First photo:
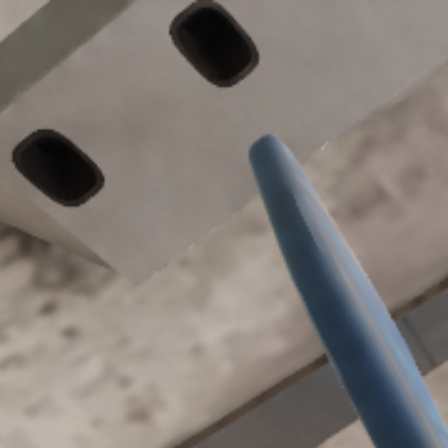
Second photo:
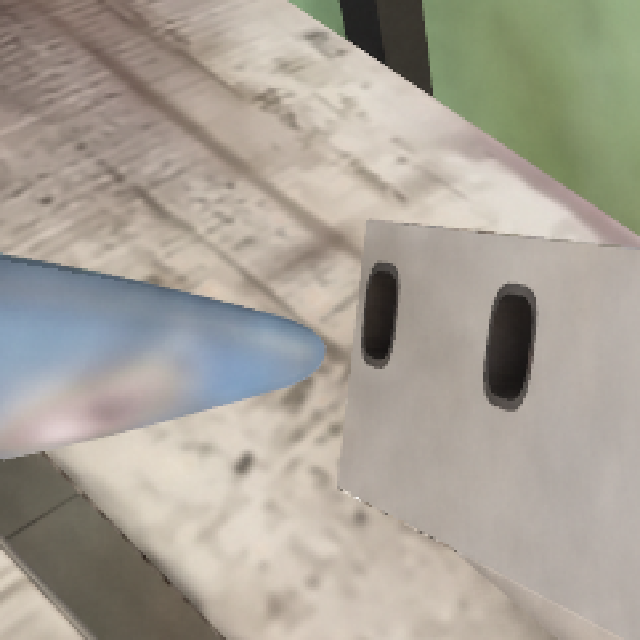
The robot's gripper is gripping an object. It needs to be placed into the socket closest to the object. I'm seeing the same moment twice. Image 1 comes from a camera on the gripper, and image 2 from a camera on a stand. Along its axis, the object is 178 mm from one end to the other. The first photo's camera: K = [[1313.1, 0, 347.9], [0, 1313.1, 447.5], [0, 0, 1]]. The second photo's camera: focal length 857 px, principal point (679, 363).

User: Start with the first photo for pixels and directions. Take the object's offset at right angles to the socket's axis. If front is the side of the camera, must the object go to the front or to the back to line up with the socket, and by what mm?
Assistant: To the front, 2 mm.
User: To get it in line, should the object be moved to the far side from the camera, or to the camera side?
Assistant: To the camera side, 2 mm.
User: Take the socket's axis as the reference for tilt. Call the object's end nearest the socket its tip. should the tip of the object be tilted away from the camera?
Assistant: yes
